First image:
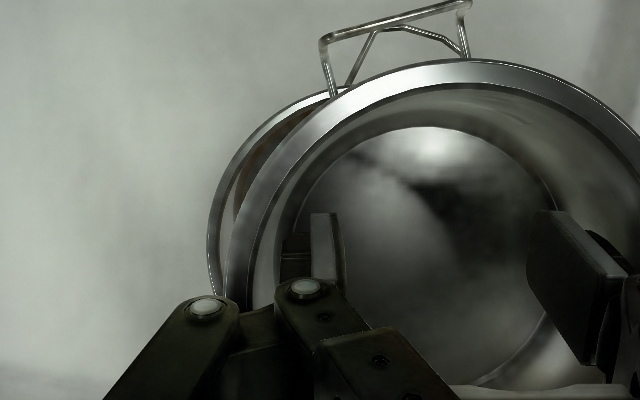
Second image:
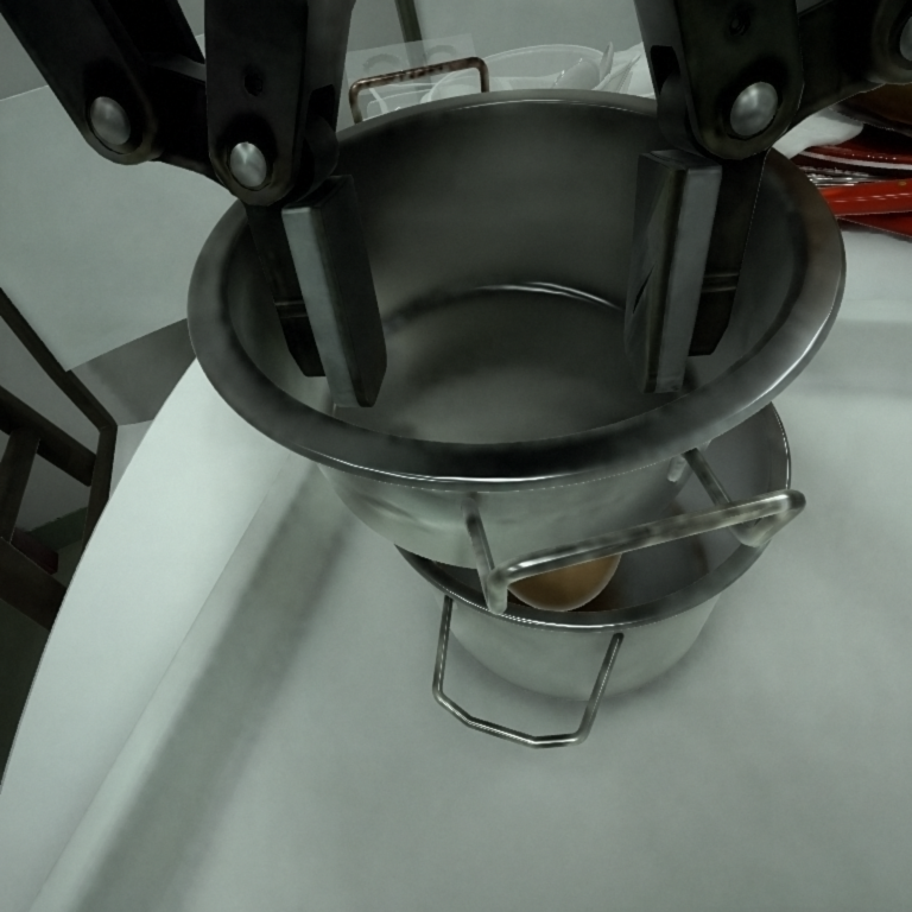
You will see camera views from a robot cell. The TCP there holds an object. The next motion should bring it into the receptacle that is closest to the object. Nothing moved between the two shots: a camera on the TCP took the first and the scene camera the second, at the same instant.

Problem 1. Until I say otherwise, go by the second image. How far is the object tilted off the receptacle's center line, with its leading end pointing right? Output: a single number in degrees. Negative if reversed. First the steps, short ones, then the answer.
Leading end at (503, 403)
30 mm back along its center line: (498, 296)
If it were straight, that would be at (488, 292)
The difference has a component of 9.4 px right
At about 5.38 px/mm, that's 9.4 / 5.38 = 1.7 mm
Its back end leans asin(1.7 / 30) = 3° that way, so its leading end points left
So: -3
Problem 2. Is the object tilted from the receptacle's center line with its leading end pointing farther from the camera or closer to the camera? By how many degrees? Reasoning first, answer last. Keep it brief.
If it were straight, the object would be seen about 44° from end-on
It's seen about 41° from end-on
Its back end leans 44 - 41 = 3° closer to the camera, so its leading end points farther from the camera
So: 3 degrees farther
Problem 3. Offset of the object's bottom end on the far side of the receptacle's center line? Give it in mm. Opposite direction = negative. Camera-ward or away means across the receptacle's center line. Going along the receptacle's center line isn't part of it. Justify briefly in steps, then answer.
The second image: leading end at (503, 403), receptacle at (564, 431)
The first image: leading end at (422, 260), receptacle at (370, 248)
Let g be the gap along the axis, d the offset away from the second image's camera, and s the offset to the right in the second image
s ≈ -13.5 mm
In the second image it looks 6.9 mm out along the axis: 0.65 g + 0.76 d + 0.06 s = 6.9
In the first image it looks 10.0 mm across the axis (right is positive): -0.58 d - 0.81 s = 10.0
Solving: g = 10.0 mm, d = 1.6 mm
So: 1.6
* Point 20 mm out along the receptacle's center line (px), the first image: (381, 264)
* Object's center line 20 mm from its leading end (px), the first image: (437, 275)
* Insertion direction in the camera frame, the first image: [-0.08, -0.14, 0.99]
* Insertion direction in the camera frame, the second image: [0.16, 0.61, 0.77]
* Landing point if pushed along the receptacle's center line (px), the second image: (507, 431)
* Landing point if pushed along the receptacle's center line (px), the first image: (414, 252)
